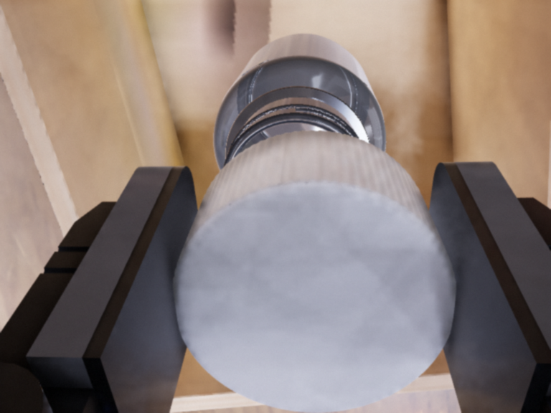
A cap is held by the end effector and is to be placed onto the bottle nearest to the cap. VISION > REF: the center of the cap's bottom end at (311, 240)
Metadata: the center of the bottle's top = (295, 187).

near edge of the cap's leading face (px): (318, 129)
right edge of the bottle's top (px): (370, 190)
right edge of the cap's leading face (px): (428, 245)
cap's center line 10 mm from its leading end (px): (311, 275)
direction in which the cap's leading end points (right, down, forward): [0.06, -0.45, 0.89]
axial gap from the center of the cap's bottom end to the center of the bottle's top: 32 mm
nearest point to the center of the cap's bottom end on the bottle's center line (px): (288, 263)
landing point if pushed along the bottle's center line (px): (312, 168)
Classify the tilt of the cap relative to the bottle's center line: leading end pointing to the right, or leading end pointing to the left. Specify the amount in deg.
1 degree left
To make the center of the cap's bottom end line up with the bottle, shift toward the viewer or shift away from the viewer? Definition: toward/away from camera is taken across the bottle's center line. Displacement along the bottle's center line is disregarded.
away
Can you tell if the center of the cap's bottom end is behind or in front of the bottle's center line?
in front
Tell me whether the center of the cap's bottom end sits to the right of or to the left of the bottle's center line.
right
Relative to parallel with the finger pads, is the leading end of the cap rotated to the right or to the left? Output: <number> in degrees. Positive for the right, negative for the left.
0
